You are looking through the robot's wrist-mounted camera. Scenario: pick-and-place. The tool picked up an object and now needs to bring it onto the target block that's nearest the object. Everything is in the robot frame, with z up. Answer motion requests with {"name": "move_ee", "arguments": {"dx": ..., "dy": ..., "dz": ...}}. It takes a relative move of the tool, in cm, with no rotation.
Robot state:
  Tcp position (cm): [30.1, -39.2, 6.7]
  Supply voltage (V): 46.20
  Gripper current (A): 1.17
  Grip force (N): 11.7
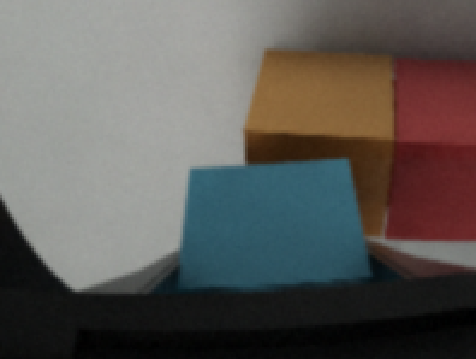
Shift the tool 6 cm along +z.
{"name": "move_ee", "arguments": {"dx": 0.0, "dy": 0.0, "dz": 6.0}}
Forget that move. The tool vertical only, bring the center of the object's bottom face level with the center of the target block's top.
{"name": "move_ee", "arguments": {"dx": 0.0, "dy": 0.0, "dz": -1.3}}
